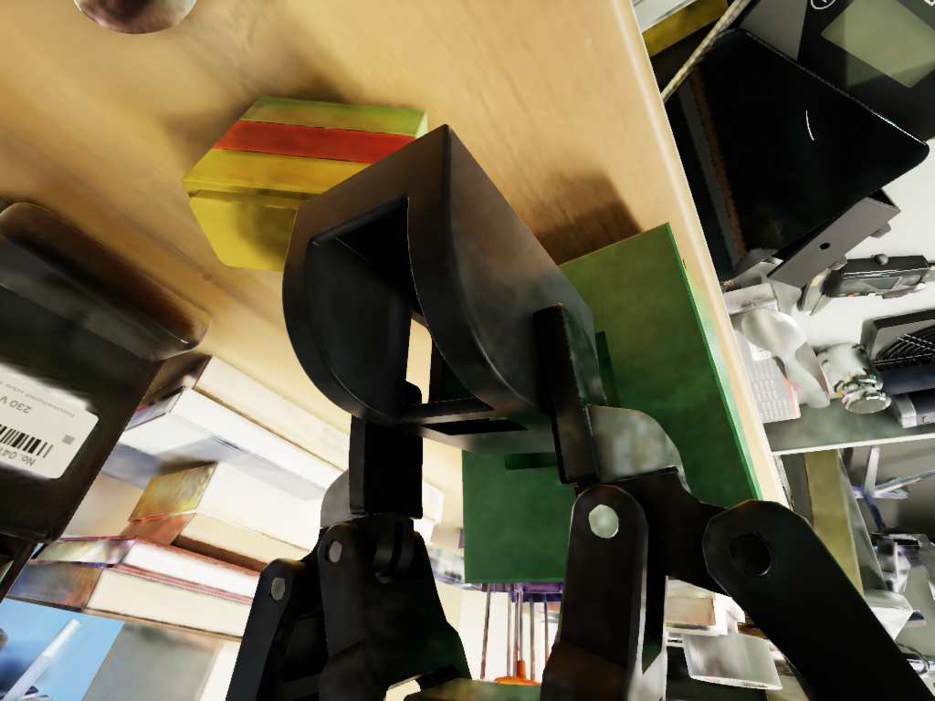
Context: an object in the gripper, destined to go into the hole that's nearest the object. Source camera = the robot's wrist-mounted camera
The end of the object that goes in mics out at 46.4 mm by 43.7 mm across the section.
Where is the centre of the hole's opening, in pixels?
(554, 403)
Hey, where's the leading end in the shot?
(535, 387)
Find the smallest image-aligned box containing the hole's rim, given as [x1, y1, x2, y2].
[497, 328, 630, 477]
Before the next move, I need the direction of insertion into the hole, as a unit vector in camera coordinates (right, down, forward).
[0.55, 0.37, 0.75]
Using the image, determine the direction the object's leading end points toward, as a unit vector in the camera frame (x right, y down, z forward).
[0.54, 0.38, 0.75]
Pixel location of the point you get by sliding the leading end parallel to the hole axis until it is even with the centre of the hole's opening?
(556, 402)
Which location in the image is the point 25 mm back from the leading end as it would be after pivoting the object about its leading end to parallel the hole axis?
(497, 361)
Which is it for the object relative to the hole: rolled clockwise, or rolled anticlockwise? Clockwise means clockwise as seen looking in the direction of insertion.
Clockwise
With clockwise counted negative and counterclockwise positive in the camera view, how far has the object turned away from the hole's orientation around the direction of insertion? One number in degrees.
-3°
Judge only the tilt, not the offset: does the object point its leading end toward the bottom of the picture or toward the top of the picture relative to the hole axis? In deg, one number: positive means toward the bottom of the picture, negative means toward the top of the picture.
0
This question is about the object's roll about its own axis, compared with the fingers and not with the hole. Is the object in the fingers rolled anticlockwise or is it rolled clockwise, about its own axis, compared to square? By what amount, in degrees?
5° clockwise
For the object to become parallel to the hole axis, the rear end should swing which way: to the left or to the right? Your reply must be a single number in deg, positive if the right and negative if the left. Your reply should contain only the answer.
-1
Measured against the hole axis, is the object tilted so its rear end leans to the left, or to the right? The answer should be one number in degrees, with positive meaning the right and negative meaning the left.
1
